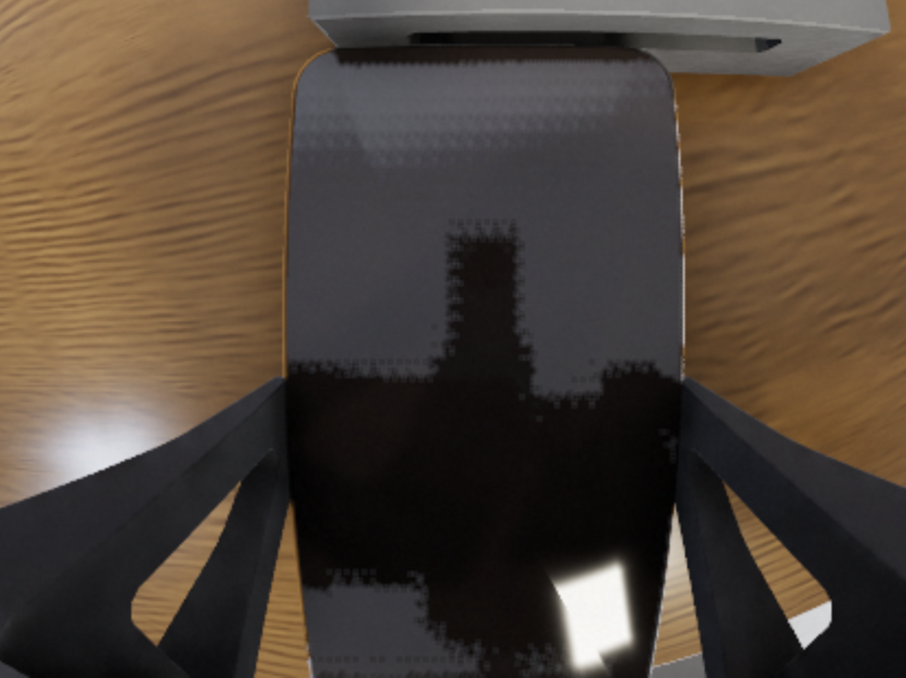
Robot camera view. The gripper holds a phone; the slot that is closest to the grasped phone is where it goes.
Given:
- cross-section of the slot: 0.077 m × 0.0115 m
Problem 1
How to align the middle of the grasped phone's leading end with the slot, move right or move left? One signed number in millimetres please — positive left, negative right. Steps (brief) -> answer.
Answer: Leading end at (483, 49), slot at (604, 40)
Gap along the axis ≈ 1.9 mm
Pushed straight in, it lands at (483, 40)
Its miss has a component of 121.0 px left
Scale that way ≈ 5.08 px/mm
Offset = 121.0 / 5.08 = 23.8 mm
Final answer: -23.8
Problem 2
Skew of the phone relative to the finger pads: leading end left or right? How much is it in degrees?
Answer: 0 degrees
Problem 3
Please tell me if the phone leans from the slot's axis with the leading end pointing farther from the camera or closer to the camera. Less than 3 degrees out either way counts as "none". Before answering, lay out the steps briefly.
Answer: If it were straight, the phone would be seen about 74° from end-on
It's seen about 69° from end-on
Its tail end leans 74 - 69 = 5° closer to the camera, so its leading end points farther from the camera
Final answer: Farther
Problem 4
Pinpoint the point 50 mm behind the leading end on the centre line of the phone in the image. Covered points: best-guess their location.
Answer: (483, 312)
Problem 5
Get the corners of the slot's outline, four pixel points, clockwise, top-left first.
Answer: (405, 32), (786, 39), (762, 53), (413, 49)
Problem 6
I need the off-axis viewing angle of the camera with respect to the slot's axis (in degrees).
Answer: 74 degrees
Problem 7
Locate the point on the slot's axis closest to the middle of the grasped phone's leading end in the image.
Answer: (604, 49)
